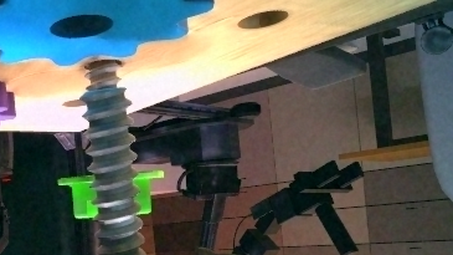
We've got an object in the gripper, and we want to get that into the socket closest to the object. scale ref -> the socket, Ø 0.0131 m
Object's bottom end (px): [102, 89]
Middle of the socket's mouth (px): [81, 27]
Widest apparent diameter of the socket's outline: 64 px
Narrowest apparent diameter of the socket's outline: 23 px
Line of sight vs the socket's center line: 70 deg
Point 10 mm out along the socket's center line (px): [86, 74]
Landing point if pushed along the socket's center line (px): [97, 39]
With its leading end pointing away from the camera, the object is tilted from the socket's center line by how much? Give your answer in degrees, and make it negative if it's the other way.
-14
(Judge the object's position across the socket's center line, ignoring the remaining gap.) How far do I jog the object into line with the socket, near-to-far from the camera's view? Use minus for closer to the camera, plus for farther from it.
-8.8 mm
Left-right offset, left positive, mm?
-3.2 mm
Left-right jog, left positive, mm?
3.2 mm
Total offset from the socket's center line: 9.4 mm
